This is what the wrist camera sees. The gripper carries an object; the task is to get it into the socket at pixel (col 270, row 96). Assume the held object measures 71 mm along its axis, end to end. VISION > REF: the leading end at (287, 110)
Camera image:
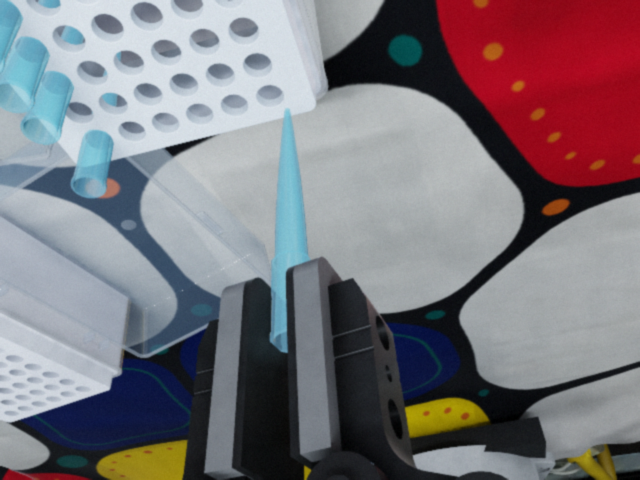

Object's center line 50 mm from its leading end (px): (291, 255)
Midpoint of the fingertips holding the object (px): (294, 324)
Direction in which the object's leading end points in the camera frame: [-0.05, -0.77, 0.64]
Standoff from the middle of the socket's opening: 9 mm
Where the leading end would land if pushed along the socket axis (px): (286, 90)

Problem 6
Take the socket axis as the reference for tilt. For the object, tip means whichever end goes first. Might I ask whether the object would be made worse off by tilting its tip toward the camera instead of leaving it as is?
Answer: No

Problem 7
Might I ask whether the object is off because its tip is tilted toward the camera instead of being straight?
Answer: No

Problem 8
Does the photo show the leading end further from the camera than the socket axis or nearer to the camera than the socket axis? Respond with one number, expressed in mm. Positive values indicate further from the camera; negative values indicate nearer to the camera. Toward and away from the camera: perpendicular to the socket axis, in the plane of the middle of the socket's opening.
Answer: -2

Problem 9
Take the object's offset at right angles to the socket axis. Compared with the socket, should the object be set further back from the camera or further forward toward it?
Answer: Further back
